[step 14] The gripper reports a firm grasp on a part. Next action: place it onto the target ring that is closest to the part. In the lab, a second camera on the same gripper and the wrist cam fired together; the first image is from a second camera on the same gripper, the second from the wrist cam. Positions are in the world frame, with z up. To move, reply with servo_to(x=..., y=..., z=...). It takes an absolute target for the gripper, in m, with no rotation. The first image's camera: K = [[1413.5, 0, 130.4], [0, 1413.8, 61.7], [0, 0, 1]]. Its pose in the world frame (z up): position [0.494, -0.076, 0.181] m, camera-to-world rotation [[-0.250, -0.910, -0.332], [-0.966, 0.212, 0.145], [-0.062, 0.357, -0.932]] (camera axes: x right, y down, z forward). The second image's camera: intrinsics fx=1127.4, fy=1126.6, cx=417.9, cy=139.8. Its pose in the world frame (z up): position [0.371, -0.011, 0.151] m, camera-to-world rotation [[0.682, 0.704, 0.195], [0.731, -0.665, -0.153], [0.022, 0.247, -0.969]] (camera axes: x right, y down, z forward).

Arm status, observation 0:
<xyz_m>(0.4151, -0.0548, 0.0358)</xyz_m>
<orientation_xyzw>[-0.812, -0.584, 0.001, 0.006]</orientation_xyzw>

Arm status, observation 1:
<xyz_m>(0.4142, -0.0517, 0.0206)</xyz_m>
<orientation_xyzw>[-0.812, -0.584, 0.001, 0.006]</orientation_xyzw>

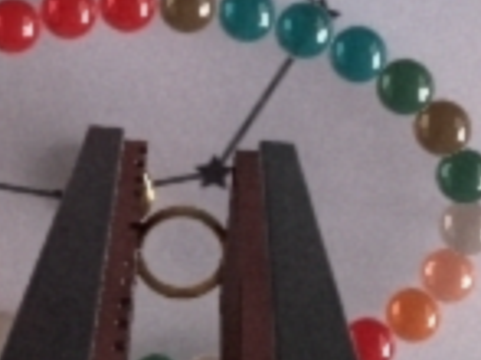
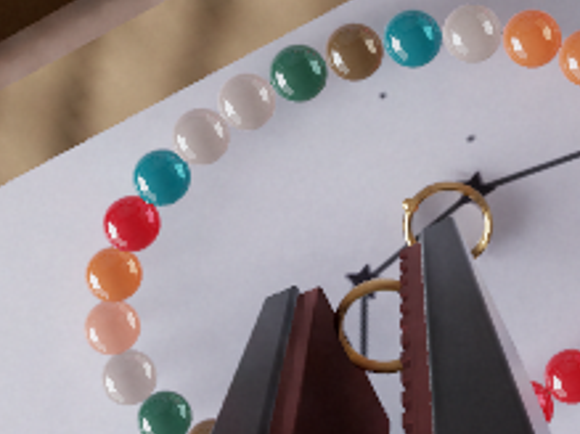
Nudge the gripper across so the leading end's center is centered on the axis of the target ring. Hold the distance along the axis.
servo_to(x=0.4151, y=-0.0414, z=0.0206)
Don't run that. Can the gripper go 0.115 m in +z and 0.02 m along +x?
servo_to(x=0.4342, y=-0.0517, z=0.1356)
